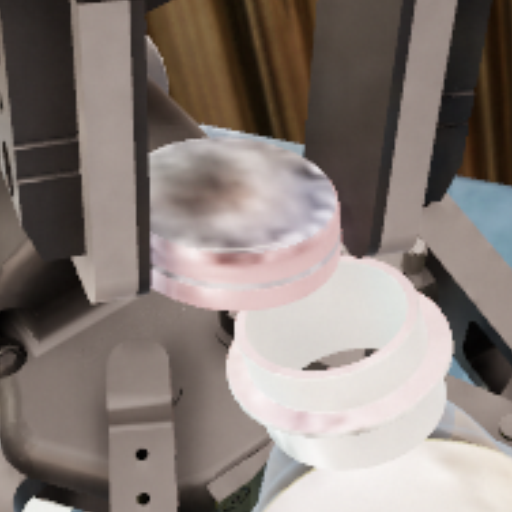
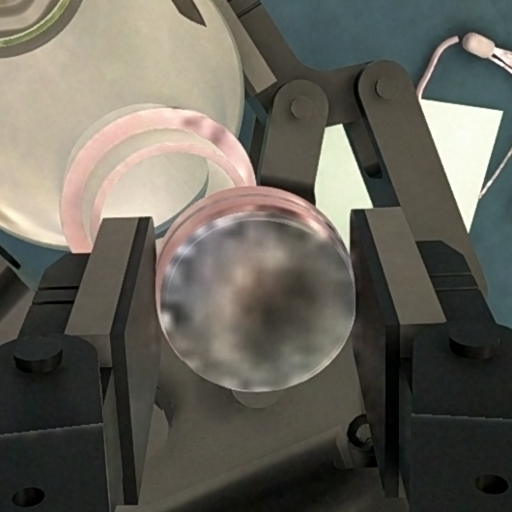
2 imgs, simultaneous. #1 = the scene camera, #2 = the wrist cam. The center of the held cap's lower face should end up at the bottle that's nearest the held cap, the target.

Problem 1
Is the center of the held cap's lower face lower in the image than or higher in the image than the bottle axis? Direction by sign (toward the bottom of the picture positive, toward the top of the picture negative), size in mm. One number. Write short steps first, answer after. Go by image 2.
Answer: Leading end at (252, 279), bottle at (172, 221)
Gap along the axis ≈ 12.1 mm
Pushed straight on, it lands at (230, 247)
Its miss has a component of 31.5 px toward the bottom of the picture
Scale that way ≈ 6.12 px/mm
Offset = 31.5 / 6.12 = 5.1 mm
Final answer: 5.1
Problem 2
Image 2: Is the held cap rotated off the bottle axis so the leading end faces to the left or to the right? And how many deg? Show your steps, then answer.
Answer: Leading end at (252, 279)
10 mm back along its center line: (253, 307)
If it were straight, that would be at (273, 310)
The difference has a component of 19.3 px to the left
At about 7.17 px/mm, that's 19.3 / 7.17 = 2.7 mm
Its rear end leans asin(2.7 / 10) = 16° that way, so its leading end points to the right
Final answer: 16 deg right
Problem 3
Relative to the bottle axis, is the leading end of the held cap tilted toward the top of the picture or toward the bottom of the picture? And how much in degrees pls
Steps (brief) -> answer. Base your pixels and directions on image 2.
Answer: Leading end at (252, 279)
10 mm back along its center line: (253, 307)
If it were straight, that would be at (273, 310)
The difference has a component of 3.2 px toward the top of the picture
At about 6.71 px/mm, that's 3.2 / 6.71 = 0.5 mm
Its rear end leans asin(0.5 / 10) = 3° that way, so its leading end points toward the bottom of the picture
Final answer: 3 deg down
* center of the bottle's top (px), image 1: (325, 312)
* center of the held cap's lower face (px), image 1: (230, 243)
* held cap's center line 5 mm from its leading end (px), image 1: (232, 211)
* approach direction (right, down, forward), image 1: [0.21, 0.74, 0.63]
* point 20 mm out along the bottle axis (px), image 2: (204, 275)
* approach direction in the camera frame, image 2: [-0.24, -0.31, 0.92]
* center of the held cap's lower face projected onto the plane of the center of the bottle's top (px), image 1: (250, 313)
